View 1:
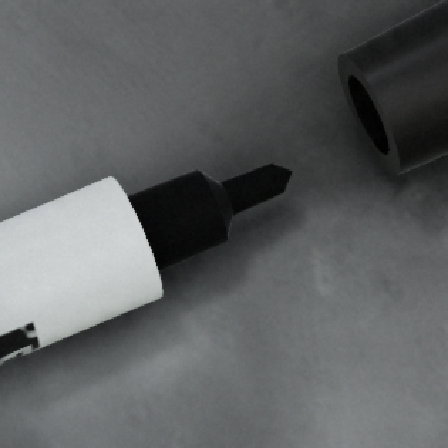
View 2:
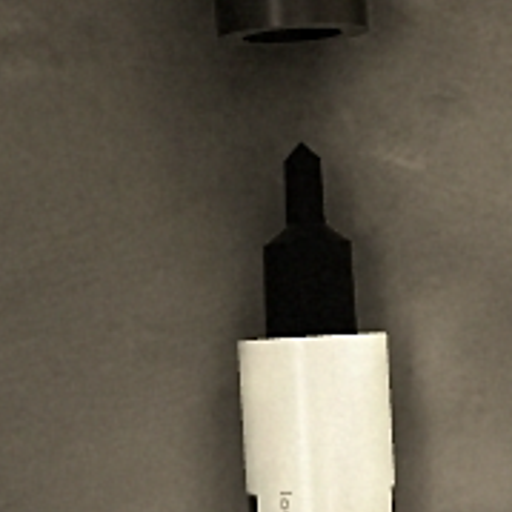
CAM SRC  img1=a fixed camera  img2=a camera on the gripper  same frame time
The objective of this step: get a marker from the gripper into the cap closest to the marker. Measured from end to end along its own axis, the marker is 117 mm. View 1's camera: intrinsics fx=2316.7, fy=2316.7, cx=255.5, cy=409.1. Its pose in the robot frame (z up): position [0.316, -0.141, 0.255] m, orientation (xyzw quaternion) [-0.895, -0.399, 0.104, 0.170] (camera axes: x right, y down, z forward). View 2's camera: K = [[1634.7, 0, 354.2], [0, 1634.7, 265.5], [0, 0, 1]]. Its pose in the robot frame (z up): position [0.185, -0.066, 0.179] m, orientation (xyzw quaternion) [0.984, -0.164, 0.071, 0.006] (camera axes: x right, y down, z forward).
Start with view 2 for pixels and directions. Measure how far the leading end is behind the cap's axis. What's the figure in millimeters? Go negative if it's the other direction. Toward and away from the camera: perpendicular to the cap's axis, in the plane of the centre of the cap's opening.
4
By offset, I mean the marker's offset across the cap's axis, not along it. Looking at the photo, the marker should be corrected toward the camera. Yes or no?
Yes
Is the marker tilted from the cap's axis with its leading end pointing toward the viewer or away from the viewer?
Away
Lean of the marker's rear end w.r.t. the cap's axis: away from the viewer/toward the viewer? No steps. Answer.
Toward
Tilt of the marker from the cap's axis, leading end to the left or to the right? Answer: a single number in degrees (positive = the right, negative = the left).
1
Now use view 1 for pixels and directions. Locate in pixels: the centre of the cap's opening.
[368, 115]
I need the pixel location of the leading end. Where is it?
[292, 171]
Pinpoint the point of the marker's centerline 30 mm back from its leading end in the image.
[67, 265]
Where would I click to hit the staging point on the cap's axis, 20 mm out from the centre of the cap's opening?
[221, 185]
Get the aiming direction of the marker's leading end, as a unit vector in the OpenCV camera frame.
[0.90, -0.39, 0.17]
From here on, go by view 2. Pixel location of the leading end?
[301, 141]
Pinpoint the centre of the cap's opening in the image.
[293, 35]
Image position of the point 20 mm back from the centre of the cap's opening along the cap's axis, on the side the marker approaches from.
[307, 226]
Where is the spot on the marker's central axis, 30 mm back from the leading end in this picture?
[317, 422]
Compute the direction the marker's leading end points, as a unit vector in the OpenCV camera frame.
[-0.06, -1.00, 0.05]
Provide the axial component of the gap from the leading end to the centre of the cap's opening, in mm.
11 mm
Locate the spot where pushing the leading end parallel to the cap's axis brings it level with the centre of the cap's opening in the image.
[293, 40]
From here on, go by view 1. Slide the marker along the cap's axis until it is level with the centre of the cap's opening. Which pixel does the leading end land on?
[370, 134]
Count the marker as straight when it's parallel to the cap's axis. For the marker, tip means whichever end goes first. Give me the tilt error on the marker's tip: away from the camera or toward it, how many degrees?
Away from the camera, 2°
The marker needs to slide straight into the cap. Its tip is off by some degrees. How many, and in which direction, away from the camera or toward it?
2 degrees, away from the camera.
